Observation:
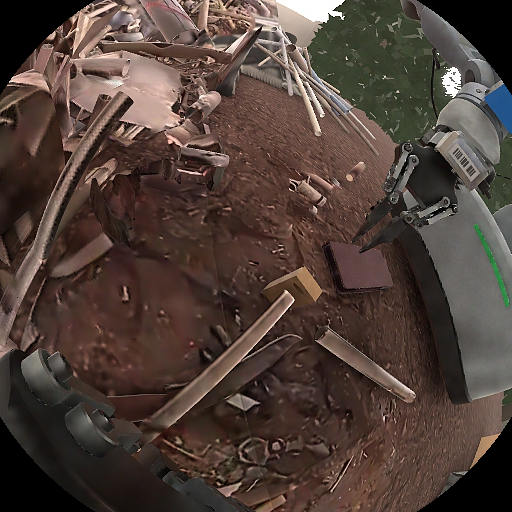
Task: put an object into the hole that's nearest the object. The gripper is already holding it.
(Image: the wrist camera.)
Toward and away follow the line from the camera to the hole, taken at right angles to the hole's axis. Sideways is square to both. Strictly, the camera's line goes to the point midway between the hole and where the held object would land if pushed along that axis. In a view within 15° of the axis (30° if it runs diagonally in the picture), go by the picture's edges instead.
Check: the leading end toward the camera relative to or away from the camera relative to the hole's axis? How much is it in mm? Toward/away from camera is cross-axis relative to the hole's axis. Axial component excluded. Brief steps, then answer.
Leading end at x=289, y=295, hole at x=298, y=288
Gap along the axis ≈ 9.9 mm
Pushed straight in, it lands at x=295, y=288
Its miss has a component of 2.4 px away from the camera
Scale that way ≈ 0.69 px/mm
Offset = 2.4 / 0.69 = 3.5 mm
=> Away, 3.5 mm
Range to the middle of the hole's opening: 19.6 cm
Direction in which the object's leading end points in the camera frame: [0.62, -0.47, 0.63]
